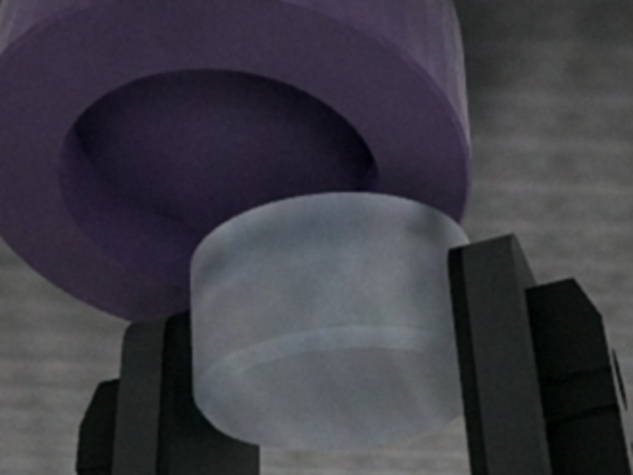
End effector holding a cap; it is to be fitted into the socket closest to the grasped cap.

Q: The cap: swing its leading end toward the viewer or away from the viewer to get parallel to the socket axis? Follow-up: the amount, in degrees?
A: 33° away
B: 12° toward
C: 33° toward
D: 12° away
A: D

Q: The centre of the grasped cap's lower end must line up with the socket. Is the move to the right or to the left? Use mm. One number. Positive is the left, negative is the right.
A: 12.6

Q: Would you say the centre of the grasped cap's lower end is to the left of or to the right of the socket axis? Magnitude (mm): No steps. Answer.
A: 12.6 mm right

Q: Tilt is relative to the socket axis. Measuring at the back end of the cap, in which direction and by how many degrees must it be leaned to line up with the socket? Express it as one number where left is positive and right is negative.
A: +6°

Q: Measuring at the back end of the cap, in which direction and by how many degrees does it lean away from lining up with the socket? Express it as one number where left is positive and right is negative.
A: -6°

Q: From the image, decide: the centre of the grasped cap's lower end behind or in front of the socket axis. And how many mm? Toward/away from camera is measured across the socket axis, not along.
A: 7.1 mm behind

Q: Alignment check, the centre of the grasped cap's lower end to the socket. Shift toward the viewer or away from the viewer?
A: toward

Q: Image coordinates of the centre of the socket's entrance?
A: (220, 193)

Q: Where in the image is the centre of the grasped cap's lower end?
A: (330, 266)

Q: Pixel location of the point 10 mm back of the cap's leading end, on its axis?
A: (337, 347)

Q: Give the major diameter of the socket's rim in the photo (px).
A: 325

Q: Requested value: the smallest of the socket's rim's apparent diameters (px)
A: 222

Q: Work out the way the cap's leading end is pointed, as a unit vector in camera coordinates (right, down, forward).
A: [-0.08, -0.90, 0.43]

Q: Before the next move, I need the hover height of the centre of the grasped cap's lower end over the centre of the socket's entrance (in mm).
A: 3.4

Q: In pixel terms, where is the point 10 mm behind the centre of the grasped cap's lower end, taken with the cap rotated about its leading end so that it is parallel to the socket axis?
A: (329, 337)

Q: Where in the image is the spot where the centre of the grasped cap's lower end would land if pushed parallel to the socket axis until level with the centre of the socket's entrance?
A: (331, 243)

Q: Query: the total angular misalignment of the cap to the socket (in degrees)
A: 13
